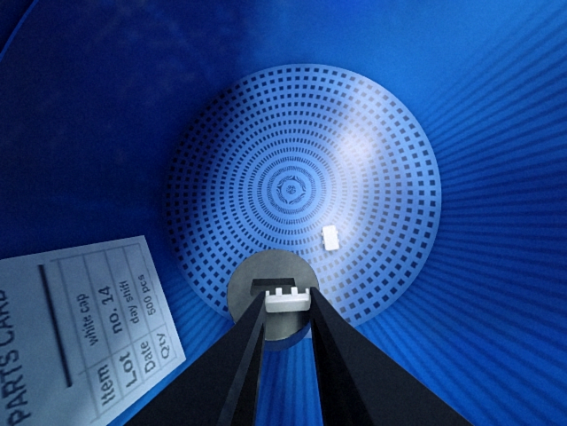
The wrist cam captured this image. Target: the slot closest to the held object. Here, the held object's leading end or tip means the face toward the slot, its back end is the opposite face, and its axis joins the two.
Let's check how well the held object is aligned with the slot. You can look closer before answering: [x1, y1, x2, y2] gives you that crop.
[240, 250, 370, 380]
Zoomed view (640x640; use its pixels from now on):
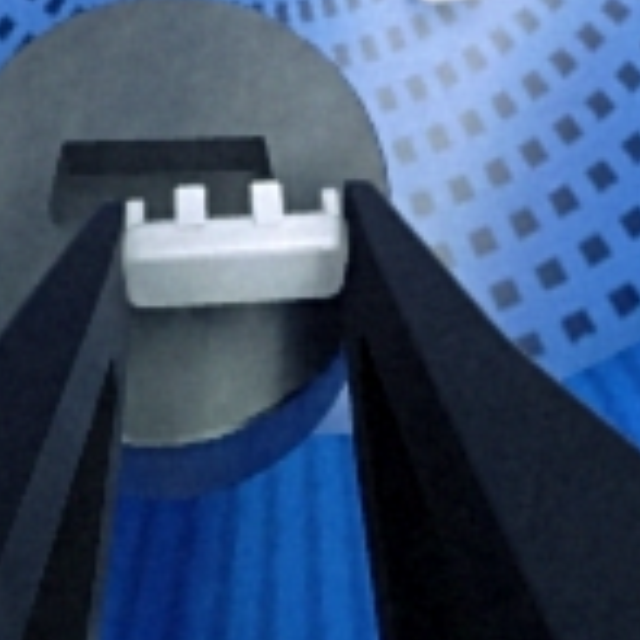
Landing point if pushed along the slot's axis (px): (233, 285)

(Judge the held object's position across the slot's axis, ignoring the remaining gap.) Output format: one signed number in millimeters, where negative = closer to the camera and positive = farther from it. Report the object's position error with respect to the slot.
-13.3

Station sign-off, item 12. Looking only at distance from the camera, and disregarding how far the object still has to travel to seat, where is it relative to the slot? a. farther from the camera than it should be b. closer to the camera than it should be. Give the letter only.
b
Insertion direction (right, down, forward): [0.01, 0.72, 0.69]

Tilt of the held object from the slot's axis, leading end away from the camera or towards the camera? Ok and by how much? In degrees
1 degree towards
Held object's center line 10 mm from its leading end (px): (234, 238)
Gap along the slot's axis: 2.7 mm
